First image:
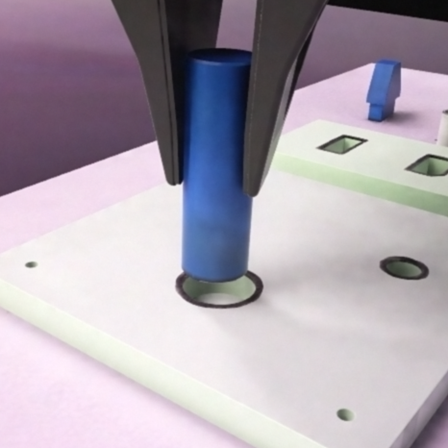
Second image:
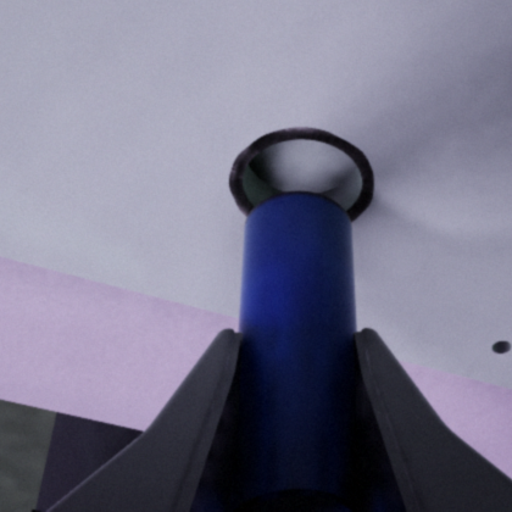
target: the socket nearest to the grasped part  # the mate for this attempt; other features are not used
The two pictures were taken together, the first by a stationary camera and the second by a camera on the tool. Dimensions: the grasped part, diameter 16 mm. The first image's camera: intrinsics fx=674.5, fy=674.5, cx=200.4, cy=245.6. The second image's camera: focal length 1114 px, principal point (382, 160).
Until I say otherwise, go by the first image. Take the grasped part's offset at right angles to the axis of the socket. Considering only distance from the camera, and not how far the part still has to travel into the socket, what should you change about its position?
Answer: Move it farther from the camera

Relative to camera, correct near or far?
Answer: Far

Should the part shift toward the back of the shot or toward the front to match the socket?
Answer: Toward the back

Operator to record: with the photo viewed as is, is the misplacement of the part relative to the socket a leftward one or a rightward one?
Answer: Leftward

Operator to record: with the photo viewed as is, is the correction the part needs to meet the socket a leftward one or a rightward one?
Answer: Rightward
